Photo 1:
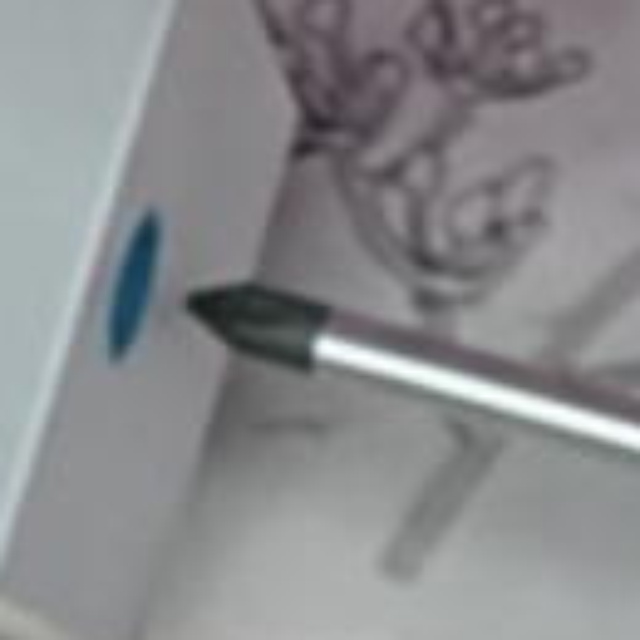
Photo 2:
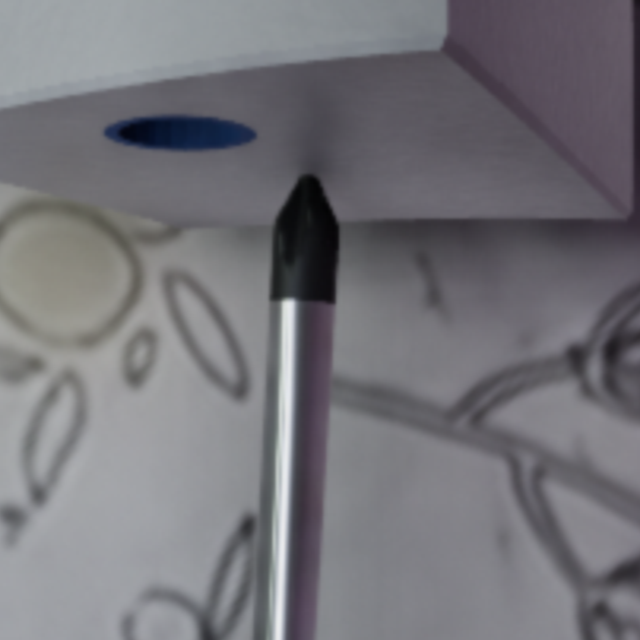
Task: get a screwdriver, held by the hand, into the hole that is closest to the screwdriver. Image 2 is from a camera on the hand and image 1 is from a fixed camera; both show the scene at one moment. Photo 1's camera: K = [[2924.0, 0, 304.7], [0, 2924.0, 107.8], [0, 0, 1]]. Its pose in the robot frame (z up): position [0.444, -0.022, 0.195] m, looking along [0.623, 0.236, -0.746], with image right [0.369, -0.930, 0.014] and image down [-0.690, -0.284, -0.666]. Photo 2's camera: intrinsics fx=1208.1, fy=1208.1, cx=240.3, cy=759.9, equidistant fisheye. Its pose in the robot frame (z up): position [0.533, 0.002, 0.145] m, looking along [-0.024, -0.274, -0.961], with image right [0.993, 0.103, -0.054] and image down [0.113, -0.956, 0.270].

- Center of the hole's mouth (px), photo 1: x=134, y=285
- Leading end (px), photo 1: x=186, y=299
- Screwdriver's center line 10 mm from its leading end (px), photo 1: x=365, y=354
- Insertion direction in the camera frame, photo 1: [-0.95, -0.23, 0.19]
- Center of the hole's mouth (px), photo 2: x=179, y=134
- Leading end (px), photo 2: x=309, y=176
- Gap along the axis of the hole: 0.3 mm
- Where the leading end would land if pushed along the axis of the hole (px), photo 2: x=309, y=172
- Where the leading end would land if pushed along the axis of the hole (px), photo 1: x=181, y=298
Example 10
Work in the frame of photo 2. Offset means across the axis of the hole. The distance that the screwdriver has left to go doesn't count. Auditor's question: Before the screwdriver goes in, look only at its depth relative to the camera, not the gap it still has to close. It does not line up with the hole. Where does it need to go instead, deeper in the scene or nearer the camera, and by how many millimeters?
Nearer the camera, 8.8 mm
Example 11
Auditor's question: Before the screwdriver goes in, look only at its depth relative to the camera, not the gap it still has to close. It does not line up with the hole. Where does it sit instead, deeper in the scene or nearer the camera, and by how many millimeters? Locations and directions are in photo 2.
Deeper in the scene, 8.8 mm
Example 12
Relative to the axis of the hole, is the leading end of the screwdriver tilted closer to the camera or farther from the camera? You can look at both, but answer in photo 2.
Closer
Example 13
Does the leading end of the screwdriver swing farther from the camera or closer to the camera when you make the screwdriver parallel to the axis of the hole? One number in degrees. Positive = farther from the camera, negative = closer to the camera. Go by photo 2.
2
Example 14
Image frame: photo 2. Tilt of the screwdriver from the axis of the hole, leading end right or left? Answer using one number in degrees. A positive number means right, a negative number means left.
1
